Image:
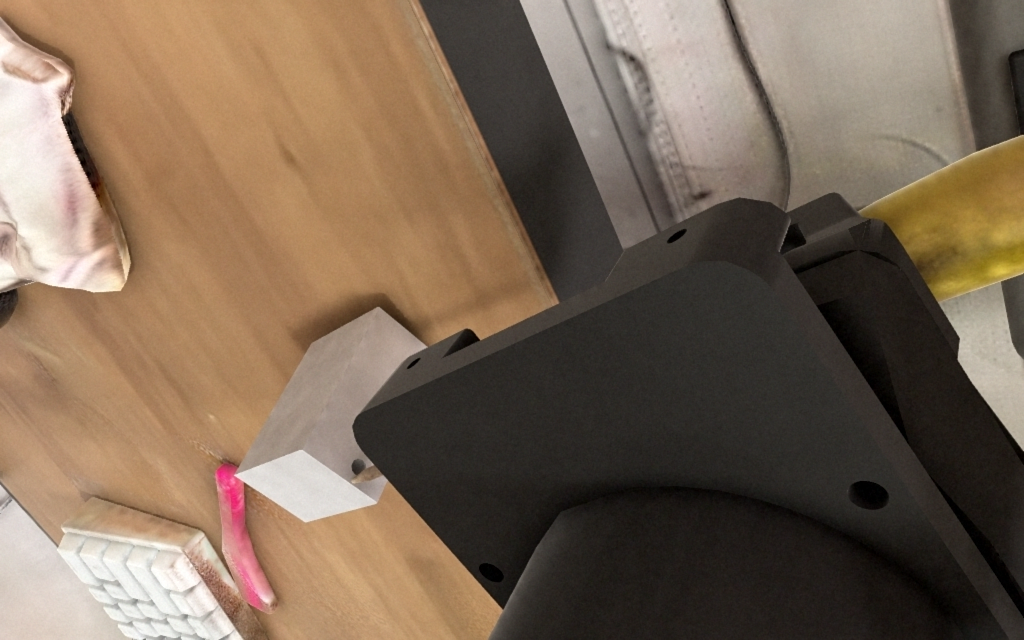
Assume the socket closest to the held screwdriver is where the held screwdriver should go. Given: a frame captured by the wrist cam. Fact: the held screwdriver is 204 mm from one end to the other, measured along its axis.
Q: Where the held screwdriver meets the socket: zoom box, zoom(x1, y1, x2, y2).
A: zoom(300, 440, 400, 540)
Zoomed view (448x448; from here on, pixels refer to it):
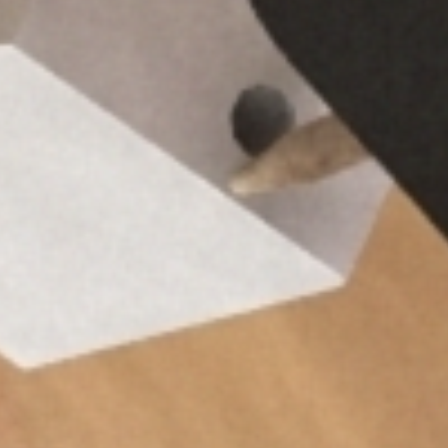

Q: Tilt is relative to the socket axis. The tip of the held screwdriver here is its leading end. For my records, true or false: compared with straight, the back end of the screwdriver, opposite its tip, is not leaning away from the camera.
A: False

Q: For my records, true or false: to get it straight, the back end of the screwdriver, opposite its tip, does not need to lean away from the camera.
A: True
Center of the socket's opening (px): [264, 122]
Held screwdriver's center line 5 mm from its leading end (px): [284, 164]
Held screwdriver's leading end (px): [238, 183]

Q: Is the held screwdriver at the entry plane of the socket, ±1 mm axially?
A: Yes
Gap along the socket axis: 0.2 mm
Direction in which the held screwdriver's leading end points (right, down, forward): [-0.73, 0.37, 0.57]

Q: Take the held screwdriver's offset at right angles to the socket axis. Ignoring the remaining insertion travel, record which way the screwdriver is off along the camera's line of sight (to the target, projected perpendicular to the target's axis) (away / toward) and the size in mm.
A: Toward, 3.5 mm

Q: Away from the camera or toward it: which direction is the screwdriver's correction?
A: Away from the camera.
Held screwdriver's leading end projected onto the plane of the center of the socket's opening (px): [237, 184]

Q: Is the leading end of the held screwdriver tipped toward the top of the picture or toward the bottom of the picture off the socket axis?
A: Down

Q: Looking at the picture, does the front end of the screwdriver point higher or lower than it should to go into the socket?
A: lower

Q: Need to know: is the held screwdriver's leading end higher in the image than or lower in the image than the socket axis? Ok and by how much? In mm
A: Lower, 3.5 mm

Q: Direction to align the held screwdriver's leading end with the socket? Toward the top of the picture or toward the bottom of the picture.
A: Up
